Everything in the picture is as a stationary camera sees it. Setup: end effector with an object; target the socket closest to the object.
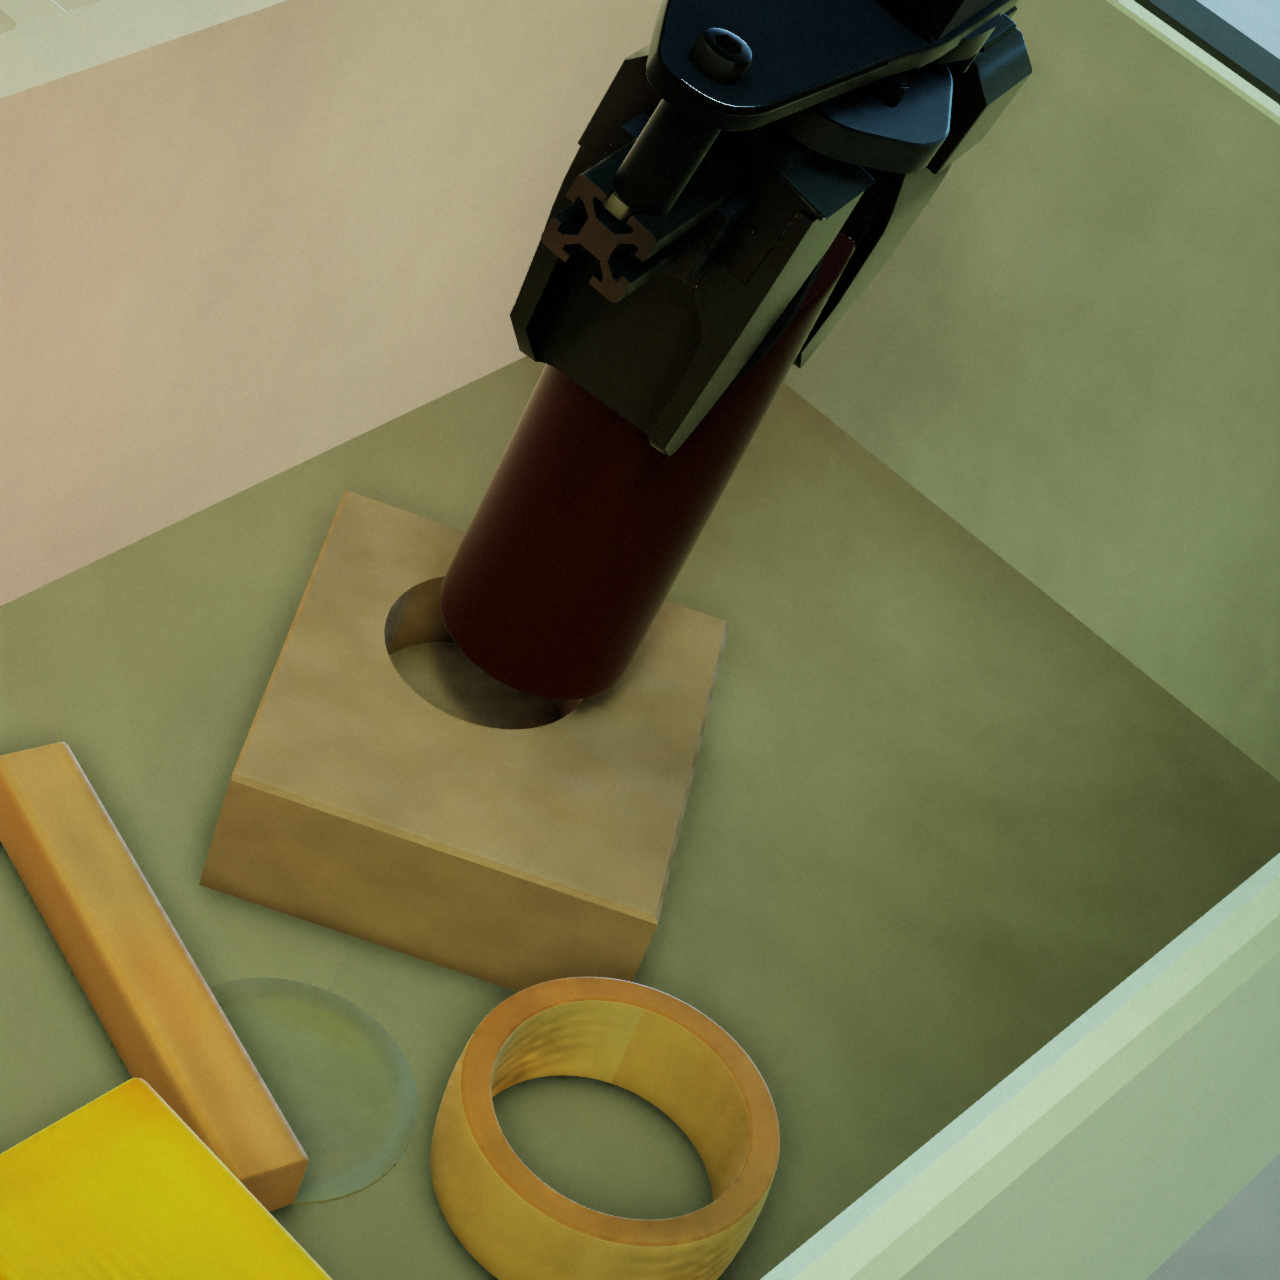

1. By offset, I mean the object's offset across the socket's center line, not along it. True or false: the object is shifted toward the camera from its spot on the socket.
False

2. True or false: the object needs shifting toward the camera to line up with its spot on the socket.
True

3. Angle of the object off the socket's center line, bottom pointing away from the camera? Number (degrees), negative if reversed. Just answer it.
-2

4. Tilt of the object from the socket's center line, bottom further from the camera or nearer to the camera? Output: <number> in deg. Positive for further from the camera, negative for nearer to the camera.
-2

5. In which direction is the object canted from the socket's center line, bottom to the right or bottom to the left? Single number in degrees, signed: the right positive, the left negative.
-5

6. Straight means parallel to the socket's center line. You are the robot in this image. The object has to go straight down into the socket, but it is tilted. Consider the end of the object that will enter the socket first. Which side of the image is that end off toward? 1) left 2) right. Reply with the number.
1

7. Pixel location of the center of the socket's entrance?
(488, 650)

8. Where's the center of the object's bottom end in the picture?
(534, 626)

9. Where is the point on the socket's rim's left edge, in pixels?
(388, 613)

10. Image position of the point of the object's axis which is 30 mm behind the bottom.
(616, 465)

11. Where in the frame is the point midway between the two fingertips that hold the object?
(647, 348)

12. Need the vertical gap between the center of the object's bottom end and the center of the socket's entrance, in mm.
5.5 mm

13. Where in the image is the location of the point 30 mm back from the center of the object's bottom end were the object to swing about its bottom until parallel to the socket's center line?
(596, 461)

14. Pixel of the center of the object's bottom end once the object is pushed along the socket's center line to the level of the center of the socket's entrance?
(524, 655)

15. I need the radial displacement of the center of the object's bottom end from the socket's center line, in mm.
4.9 mm
